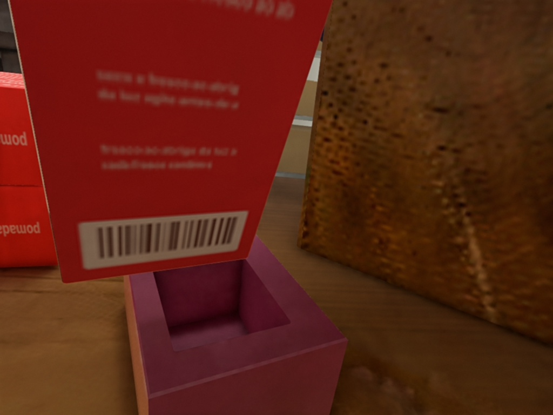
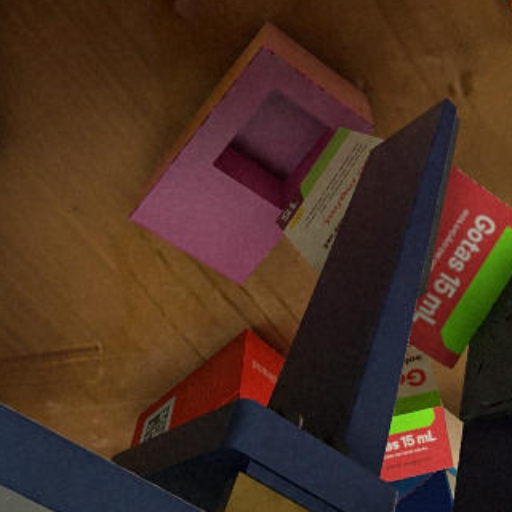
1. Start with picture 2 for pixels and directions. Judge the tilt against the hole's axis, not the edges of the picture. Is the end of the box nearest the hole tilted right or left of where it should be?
left
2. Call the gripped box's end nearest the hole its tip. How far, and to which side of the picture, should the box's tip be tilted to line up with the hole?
12° to the right
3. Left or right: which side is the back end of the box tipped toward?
Right
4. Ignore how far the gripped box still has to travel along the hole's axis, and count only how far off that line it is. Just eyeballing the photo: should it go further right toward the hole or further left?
It should go further left.
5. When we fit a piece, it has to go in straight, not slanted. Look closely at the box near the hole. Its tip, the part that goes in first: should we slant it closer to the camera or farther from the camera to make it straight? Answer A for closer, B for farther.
A
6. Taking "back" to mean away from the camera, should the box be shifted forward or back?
forward
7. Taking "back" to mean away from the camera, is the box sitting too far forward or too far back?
too far back
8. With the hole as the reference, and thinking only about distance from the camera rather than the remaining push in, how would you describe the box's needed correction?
Closer to the camera
